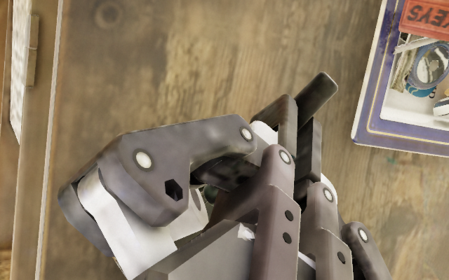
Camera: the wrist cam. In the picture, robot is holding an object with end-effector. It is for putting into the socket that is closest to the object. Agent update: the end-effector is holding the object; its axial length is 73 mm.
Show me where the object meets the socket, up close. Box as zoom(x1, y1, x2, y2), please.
zoom(160, 150, 260, 250)
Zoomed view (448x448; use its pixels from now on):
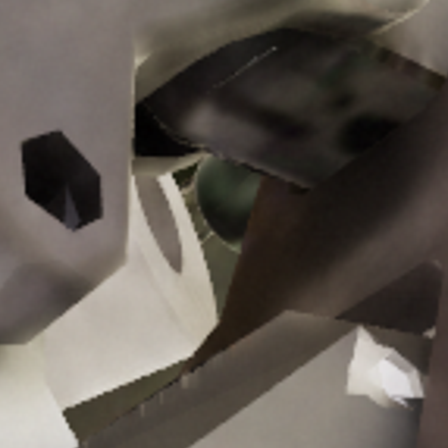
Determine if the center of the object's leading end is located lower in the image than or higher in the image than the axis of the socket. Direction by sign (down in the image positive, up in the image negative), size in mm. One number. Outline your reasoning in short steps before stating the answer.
Leading end at [222, 217], socket at [158, 211]
Gap along the axis ≈ 6.0 mm
Pushed straight in, it lands at [166, 241]
Its miss has a component of 30.3 px down in the image
Scale that way ≈ 10.22 px/mm
Offset = 30.3 / 10.22 = 3.0 mm
So: 3.0
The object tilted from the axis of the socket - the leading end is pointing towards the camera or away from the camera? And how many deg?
Away, 12 deg
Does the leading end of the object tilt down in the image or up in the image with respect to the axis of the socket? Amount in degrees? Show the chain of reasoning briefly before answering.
Leading end at [222, 217]
10 mm back along its center line: [291, 149]
If it were straight, that would be at [316, 178]
The difference has a component of 36.0 px up in the image
At about 10.39 px/mm, that's 36.0 / 10.39 = 3.5 mm
Its back end leans asin(3.5 / 10) = 20° that way, so its leading end points down in the image
So: Down, 20 deg
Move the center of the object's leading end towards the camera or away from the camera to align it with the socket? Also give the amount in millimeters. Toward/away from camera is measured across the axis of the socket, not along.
Away, 1.9 mm
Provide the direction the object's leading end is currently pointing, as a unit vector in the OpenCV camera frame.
[-0.67, 0.69, 0.27]
